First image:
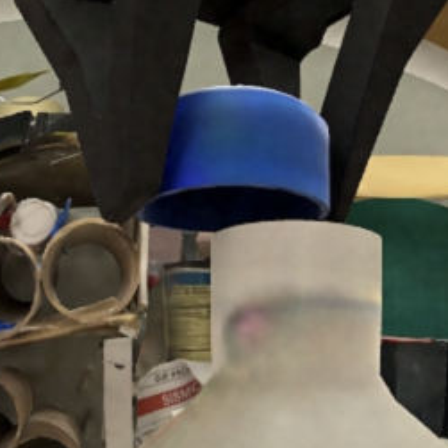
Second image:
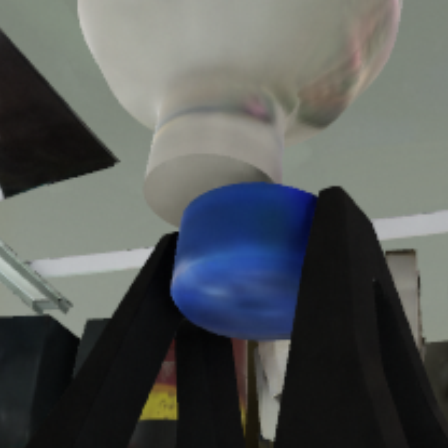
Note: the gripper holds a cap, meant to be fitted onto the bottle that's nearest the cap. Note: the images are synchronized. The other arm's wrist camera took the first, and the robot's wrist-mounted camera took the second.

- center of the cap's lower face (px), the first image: (231,213)
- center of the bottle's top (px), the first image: (296,239)
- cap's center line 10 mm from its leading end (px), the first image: (233,153)
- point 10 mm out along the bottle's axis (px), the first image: (296,175)
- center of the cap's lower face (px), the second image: (262,231)
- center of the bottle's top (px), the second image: (211,198)
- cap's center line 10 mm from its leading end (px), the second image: (259,283)
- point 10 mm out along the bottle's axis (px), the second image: (205,248)
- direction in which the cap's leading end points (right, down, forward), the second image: [0.02, -0.83, 0.55]
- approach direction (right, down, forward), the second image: [0.01, -0.82, 0.57]
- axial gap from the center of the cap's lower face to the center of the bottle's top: 4.4 mm
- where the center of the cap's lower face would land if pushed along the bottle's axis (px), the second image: (263,210)
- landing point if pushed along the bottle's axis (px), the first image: (231,241)
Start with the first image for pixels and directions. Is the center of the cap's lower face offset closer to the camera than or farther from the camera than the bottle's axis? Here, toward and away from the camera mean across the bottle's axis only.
farther
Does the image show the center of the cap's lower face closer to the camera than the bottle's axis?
no
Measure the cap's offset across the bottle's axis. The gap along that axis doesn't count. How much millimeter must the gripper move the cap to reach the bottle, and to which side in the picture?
9.3 mm to the right
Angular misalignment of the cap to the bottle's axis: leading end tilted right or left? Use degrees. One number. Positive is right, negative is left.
-0.4
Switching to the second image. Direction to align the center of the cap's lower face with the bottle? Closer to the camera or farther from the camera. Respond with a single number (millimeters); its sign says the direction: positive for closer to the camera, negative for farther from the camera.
2.1
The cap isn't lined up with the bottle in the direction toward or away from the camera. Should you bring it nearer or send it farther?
Nearer
